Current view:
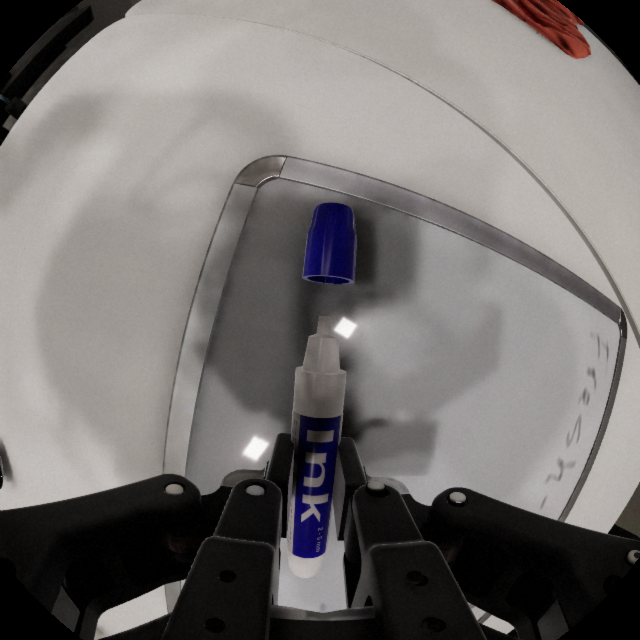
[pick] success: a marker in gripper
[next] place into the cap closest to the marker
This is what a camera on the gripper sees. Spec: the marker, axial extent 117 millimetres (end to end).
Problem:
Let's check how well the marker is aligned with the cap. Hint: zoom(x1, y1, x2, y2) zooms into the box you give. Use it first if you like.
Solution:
zoom(230, 230, 430, 430)
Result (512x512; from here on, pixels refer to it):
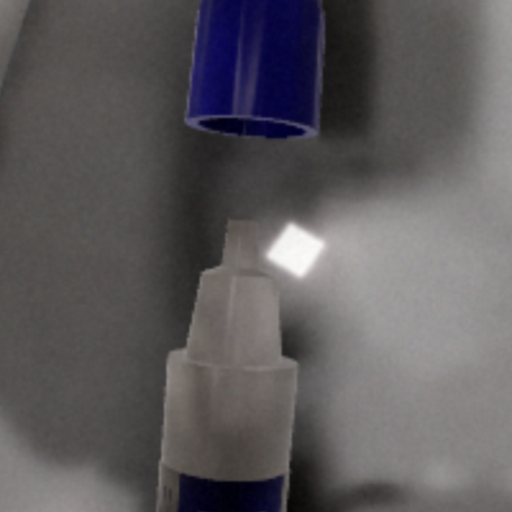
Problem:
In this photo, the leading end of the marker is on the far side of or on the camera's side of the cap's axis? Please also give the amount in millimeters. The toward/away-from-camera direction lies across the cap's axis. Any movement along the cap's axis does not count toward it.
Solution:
Can't tell exactly from this view: probably between 10.0 mm to the camera's side and 0.0 mm. I'd look again from closer, or from another side.
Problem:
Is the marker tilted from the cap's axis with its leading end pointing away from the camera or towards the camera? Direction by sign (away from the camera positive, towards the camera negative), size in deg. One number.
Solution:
+1
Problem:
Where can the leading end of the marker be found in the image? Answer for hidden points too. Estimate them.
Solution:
[243, 220]
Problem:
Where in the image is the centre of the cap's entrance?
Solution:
[251, 128]
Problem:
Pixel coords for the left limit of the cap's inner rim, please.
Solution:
[197, 123]
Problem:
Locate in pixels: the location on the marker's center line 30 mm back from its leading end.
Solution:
[226, 441]
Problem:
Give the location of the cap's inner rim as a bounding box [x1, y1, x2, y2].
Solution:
[197, 117, 305, 137]
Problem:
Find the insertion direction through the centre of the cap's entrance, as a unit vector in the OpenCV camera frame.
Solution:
[0.09, -1.00, 0.01]
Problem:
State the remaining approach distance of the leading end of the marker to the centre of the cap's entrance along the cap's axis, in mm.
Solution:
12.9 mm
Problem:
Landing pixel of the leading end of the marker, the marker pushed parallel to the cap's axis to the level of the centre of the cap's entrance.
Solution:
[251, 125]
